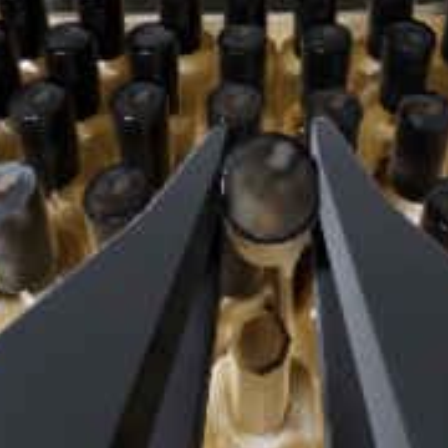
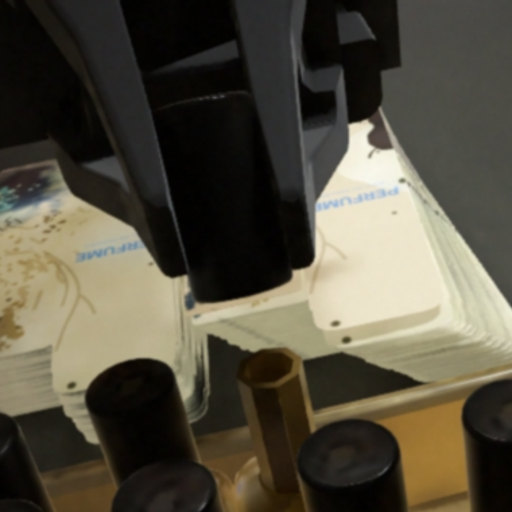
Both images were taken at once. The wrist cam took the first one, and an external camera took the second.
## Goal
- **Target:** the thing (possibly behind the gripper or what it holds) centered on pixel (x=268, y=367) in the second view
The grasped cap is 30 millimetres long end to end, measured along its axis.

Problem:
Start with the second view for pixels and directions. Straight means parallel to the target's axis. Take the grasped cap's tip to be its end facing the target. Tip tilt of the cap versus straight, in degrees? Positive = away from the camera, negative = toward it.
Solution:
-25°
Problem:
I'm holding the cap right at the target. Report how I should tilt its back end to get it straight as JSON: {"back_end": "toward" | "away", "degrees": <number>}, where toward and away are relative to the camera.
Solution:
{"back_end": "toward", "degrees": 25}
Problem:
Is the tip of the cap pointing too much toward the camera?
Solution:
Yes
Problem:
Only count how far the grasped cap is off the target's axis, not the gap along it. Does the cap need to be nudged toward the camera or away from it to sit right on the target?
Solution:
Away from it
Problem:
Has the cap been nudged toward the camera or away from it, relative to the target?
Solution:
Toward it
